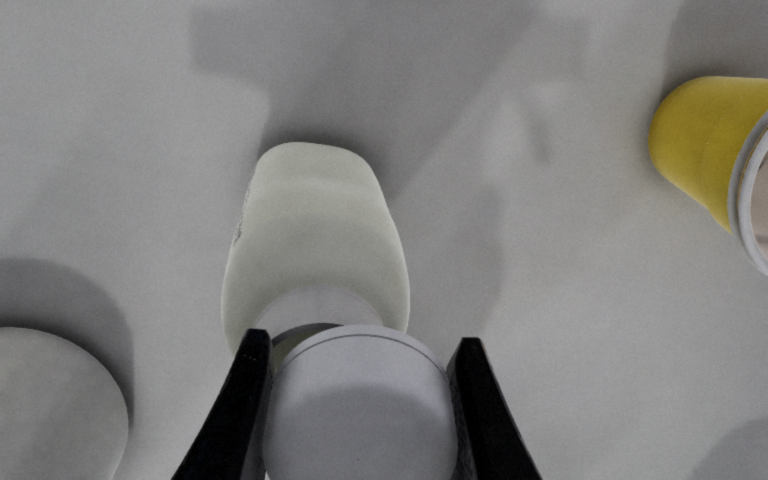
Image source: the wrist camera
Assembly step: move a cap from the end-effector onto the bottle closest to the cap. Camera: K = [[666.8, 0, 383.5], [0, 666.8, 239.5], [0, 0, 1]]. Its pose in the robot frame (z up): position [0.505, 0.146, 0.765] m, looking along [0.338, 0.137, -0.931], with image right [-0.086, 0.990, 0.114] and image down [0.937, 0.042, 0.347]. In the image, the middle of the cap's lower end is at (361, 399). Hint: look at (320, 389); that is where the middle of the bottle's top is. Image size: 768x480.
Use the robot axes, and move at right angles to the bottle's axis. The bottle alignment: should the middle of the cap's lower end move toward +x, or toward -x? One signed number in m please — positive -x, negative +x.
-0.0005

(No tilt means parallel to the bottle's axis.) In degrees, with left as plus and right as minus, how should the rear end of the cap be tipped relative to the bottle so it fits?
-5°

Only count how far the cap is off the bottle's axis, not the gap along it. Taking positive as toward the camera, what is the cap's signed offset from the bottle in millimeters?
-0.7 mm

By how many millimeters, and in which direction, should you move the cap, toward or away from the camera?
0.7 mm toward the camera

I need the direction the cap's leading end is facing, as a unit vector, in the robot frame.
[-0.11, 0.08, -0.99]

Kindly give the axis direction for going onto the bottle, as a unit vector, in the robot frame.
[0.00, 0.00, -1.00]

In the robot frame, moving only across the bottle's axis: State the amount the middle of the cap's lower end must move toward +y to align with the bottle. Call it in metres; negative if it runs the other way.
-0.0086

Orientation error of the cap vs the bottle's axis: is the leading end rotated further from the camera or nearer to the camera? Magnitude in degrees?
Nearer, 5°

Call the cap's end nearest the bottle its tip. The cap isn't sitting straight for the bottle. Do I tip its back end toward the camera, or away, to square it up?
Toward
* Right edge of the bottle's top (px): (395, 381)
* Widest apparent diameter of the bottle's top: 151 px
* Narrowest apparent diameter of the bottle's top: 129 px
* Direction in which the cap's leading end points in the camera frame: [-0.03, -0.44, 0.90]
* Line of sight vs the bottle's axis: 33°
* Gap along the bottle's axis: 0.0045 m
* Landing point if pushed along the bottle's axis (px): (359, 388)
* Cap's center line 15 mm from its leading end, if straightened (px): (367, 443)
